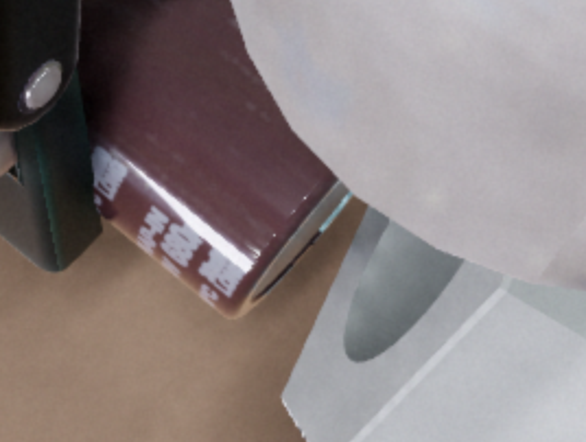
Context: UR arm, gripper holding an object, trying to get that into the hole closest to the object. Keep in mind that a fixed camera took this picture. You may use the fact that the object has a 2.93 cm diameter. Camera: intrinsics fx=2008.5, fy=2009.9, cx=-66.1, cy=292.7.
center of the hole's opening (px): [429, 232]
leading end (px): [320, 220]
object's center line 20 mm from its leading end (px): [178, 107]
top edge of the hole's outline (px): [510, 103]
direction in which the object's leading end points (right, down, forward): [0.74, 0.63, -0.21]
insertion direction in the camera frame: [0.86, 0.50, 0.09]
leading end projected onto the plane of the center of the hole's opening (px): [379, 255]
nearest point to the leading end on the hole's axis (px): [366, 195]

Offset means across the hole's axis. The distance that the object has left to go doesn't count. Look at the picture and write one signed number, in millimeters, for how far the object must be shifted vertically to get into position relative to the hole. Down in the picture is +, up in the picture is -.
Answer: -4.7 mm

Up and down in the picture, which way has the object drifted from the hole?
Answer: Down

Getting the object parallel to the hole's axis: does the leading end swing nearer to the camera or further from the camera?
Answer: further

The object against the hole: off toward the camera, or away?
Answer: away

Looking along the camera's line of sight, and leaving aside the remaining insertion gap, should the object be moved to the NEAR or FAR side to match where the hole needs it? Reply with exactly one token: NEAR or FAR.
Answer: NEAR
